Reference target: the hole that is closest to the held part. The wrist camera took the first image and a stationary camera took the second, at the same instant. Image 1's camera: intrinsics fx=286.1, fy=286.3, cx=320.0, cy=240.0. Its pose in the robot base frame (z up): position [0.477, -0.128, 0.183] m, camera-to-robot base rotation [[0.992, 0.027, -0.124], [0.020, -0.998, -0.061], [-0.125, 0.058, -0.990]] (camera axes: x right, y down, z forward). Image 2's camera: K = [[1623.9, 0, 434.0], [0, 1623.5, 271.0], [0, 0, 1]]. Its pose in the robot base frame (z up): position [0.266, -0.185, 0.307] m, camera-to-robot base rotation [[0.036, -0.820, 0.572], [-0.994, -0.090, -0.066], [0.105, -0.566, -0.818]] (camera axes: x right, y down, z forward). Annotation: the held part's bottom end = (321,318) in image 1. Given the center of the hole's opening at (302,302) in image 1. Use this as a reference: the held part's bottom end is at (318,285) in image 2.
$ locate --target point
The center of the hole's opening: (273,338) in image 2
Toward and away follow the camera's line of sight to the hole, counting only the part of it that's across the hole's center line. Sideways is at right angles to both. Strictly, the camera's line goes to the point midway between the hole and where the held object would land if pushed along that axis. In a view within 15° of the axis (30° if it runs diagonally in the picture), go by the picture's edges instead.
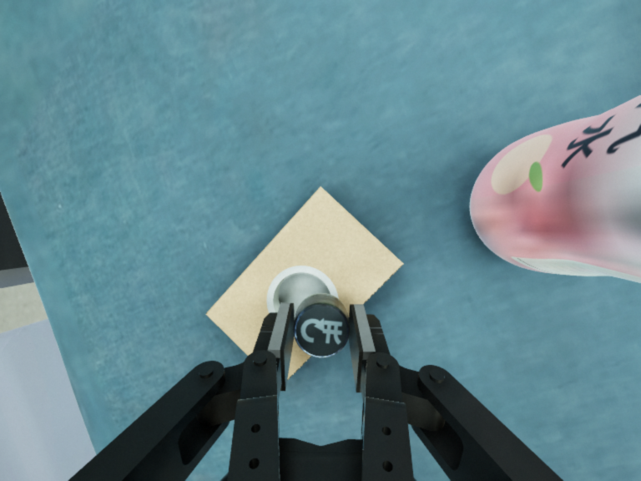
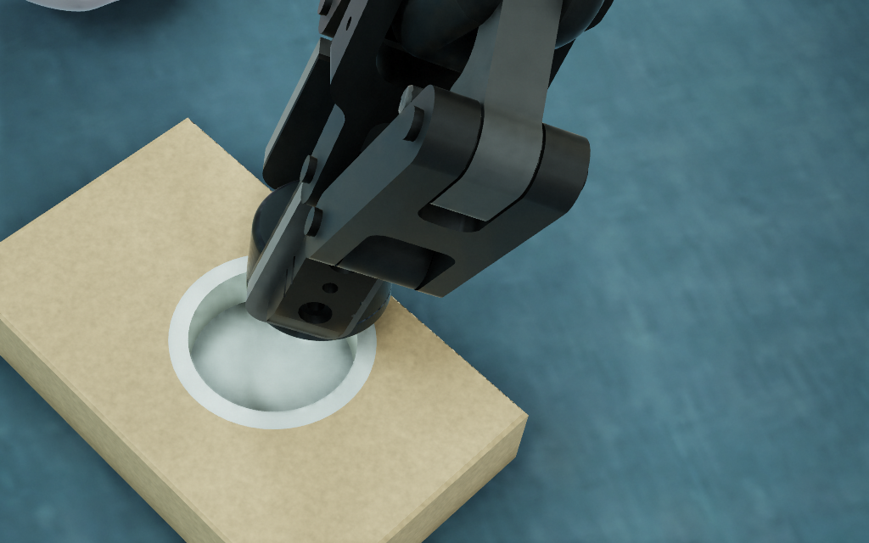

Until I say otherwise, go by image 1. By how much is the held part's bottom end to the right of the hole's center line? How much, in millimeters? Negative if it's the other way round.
14.7
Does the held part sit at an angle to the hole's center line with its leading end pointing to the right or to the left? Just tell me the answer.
left
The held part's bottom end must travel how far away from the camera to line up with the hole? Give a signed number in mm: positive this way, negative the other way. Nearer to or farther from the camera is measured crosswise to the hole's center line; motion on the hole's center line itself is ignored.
-2.3
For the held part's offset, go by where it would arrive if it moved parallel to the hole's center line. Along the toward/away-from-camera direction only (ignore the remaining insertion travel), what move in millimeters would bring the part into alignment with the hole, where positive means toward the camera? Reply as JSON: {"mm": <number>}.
{"mm": 2.3}
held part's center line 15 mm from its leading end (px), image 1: (321,328)
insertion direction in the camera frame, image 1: [0.13, -0.06, 0.99]
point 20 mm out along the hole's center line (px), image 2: (275,284)
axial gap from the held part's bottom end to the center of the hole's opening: 2.9 mm
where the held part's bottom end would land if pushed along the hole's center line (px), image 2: (318,293)
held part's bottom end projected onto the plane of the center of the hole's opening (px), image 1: (322,317)
